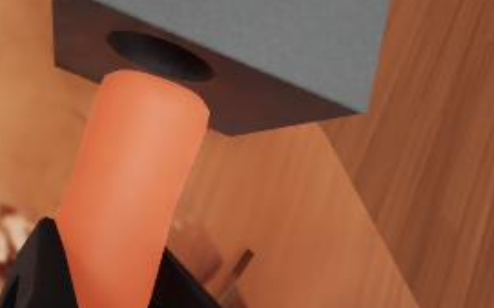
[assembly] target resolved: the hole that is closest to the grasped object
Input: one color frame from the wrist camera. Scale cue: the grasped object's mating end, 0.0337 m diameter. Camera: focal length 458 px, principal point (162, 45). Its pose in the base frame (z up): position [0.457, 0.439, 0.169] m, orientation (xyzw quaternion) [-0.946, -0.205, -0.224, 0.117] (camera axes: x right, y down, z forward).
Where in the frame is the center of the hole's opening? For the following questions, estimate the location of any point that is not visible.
(159, 58)
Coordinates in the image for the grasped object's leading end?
(158, 89)
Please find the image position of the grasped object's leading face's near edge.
(163, 77)
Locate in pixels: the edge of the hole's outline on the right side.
(213, 78)
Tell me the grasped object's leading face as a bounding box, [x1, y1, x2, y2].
[109, 67, 209, 108]
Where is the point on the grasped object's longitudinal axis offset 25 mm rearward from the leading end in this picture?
(130, 171)
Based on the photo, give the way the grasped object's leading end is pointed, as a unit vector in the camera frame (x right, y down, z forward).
[0.32, -0.90, 0.31]
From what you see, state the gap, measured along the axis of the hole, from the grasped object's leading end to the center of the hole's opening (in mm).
8.7
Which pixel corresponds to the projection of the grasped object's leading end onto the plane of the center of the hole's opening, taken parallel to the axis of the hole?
(168, 62)
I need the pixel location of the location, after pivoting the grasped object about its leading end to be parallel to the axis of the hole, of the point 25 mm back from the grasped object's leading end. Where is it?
(128, 170)
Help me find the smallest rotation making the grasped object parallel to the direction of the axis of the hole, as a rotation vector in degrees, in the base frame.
[0, 0, -1]
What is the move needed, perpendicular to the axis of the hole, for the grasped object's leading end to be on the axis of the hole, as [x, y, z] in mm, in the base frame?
[-3.4, 0.0, 0.2]
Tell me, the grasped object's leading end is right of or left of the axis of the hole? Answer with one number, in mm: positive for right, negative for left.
+3.0
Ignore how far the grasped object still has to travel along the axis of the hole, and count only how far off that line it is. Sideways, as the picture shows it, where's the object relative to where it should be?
Too far right
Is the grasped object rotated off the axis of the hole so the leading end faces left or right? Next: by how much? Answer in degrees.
1° left
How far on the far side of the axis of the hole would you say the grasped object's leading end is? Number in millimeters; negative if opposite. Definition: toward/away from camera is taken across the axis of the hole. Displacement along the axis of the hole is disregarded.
+1.6
